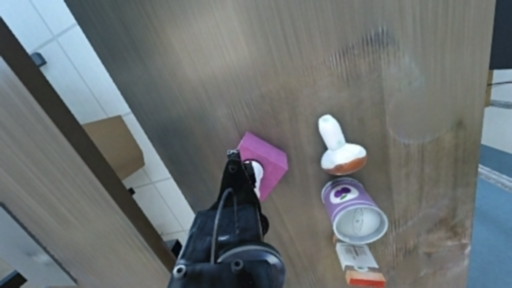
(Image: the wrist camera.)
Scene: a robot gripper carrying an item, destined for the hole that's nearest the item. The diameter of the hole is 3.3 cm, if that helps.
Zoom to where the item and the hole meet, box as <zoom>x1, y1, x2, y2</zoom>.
<zoom>190, 120, 290, 220</zoom>
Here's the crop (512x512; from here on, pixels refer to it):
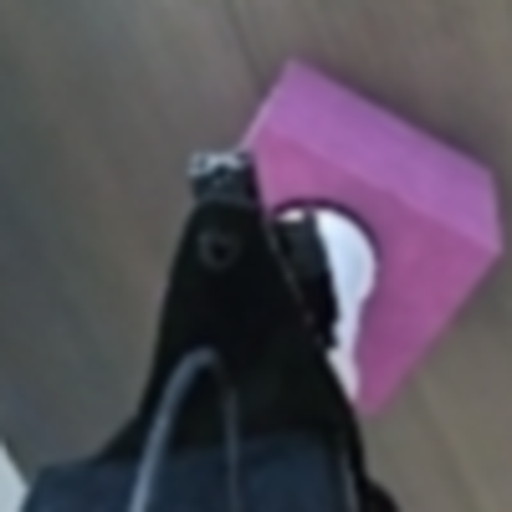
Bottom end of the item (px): (315, 263)
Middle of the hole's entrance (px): (313, 256)
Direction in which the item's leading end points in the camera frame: [0.11, -0.32, 0.94]
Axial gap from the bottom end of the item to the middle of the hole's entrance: 2.8 mm
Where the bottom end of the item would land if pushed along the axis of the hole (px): (316, 257)
